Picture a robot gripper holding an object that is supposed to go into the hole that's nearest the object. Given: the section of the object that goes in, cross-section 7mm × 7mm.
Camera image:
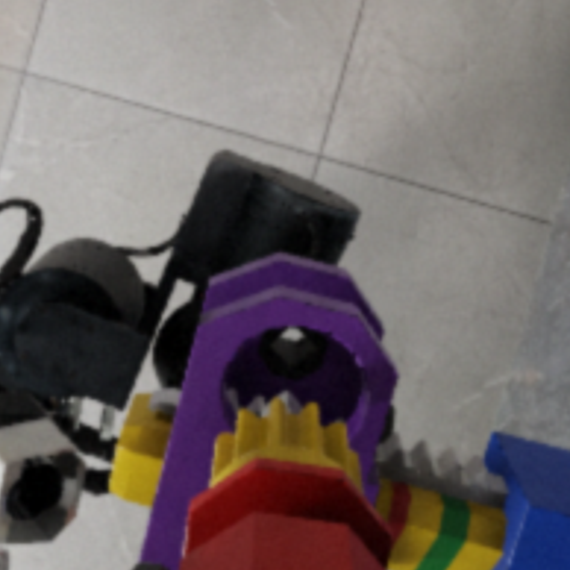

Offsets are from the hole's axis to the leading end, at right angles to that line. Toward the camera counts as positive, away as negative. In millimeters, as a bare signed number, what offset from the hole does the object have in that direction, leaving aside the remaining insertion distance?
-4

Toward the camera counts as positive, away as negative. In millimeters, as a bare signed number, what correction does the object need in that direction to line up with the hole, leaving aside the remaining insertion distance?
4

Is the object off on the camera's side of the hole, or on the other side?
the other side

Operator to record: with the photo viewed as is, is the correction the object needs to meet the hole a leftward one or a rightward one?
Rightward

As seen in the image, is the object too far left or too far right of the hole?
Too far left

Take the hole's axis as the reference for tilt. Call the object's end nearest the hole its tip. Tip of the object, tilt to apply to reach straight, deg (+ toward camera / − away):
-6°

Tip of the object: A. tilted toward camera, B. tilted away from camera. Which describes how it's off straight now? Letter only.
A

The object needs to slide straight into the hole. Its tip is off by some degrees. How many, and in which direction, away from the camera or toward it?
6 degrees, toward the camera.
